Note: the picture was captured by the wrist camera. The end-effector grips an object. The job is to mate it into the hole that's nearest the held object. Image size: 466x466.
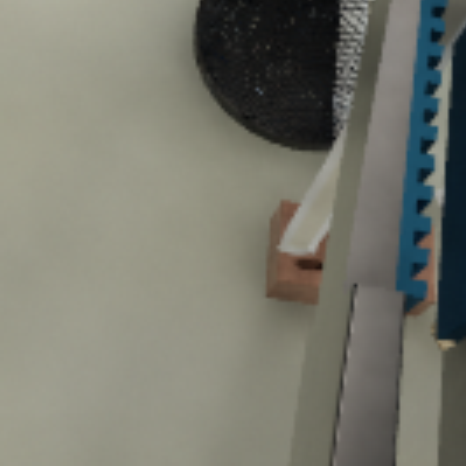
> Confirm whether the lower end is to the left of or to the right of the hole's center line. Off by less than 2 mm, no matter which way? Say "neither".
left
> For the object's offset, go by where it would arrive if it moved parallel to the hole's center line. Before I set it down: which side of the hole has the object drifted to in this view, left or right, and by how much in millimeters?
Left, 7.1 millimeters
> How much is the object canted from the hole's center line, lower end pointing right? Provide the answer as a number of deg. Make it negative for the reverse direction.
4.2
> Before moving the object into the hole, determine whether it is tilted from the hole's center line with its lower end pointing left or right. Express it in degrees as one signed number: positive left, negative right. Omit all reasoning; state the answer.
-4.2
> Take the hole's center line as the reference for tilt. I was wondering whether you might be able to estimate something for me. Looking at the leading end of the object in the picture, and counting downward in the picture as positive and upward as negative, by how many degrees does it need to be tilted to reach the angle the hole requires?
+6.0°
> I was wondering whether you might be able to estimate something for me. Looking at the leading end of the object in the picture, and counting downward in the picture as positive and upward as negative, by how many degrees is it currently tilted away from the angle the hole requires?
-6.0°
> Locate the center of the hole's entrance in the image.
(310, 264)
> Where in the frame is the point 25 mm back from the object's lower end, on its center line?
(311, 225)
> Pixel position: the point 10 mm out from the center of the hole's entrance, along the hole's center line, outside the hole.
(319, 253)
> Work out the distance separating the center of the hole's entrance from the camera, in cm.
25.1 cm
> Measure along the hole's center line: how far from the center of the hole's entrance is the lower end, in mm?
9.6 mm
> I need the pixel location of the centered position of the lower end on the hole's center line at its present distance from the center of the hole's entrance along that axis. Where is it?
(319, 253)
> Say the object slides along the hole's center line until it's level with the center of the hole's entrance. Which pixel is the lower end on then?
(287, 261)
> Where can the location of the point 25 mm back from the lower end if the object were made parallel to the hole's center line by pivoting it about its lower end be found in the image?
(319, 217)
